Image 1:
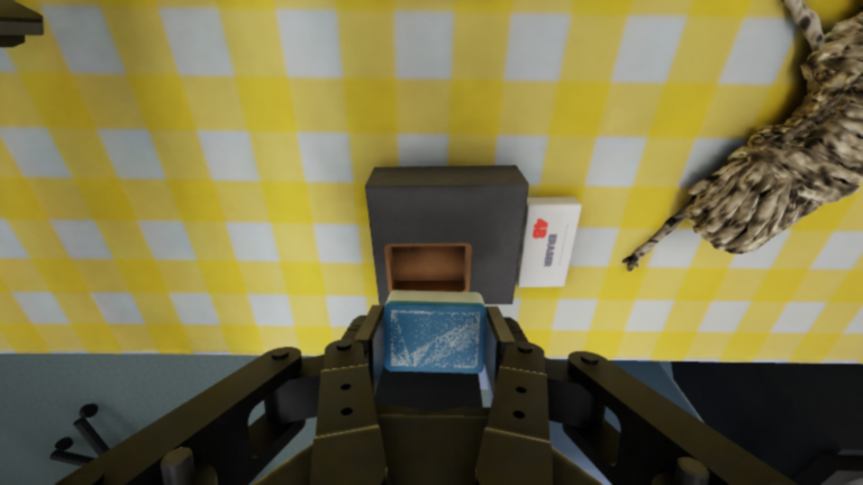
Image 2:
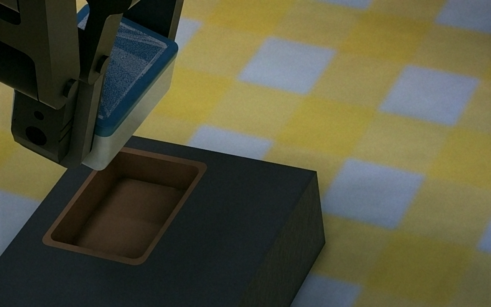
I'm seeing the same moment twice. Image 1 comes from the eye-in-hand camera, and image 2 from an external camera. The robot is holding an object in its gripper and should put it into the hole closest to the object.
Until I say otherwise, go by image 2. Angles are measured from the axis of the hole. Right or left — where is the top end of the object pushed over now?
It is pushed over to the right.
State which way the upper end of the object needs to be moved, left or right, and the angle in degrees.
Left, 15 degrees
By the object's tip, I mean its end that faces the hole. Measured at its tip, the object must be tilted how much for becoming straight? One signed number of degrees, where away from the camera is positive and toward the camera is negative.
-11°
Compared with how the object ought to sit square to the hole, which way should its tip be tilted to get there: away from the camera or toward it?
Toward it
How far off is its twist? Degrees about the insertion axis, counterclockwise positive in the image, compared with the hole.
-2
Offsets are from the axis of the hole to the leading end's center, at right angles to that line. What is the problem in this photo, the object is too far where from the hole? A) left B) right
A
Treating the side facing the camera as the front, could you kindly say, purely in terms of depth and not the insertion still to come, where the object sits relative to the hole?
In front of it
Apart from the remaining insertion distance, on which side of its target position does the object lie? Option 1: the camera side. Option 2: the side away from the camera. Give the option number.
1
